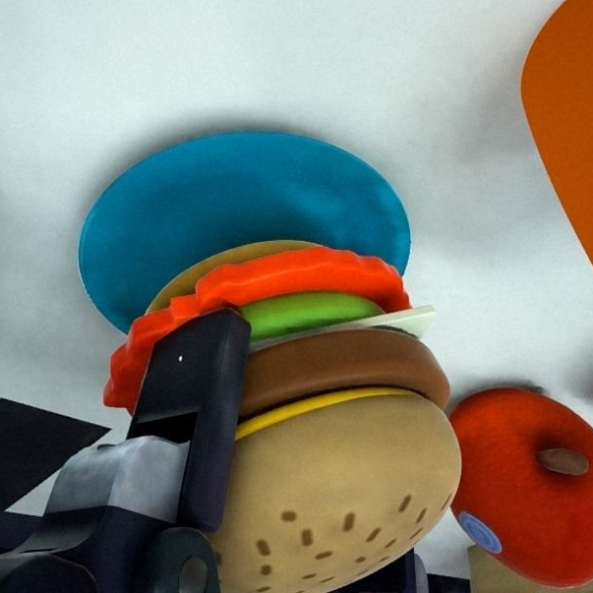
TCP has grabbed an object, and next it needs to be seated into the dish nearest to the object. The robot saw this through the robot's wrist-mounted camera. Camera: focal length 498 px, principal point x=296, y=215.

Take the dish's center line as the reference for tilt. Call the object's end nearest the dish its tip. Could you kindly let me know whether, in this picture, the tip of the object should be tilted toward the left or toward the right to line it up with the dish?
The tip should be tilted toward the right.

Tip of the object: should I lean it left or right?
Right.

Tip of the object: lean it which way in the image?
Right

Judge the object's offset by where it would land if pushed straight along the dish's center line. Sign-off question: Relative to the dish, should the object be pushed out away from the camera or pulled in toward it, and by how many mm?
Out away from the camera, 1.2 mm

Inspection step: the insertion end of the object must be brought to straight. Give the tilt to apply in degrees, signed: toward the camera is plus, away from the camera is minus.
-4.9°

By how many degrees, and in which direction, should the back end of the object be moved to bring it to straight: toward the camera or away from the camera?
4.9°, toward the camera

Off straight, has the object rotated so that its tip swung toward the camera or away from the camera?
Toward the camera
